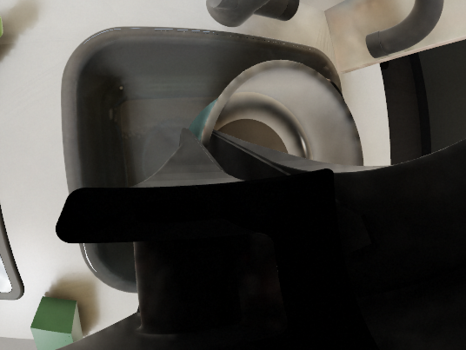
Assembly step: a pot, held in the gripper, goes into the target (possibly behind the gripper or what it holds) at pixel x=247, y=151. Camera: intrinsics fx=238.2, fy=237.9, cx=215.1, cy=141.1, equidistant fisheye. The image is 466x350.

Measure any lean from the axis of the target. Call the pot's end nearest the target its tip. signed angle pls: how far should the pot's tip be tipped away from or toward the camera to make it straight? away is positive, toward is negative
+3°
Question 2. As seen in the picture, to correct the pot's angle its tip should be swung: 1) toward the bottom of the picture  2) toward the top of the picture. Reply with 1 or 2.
2
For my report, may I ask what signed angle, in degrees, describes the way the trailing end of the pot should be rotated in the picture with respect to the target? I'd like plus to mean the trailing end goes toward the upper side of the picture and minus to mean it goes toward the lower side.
-4°
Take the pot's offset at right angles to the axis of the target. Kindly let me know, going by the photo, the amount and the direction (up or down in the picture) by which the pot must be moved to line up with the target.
Up, 15.4 mm
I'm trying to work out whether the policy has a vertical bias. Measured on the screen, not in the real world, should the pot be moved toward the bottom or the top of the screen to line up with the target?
Top
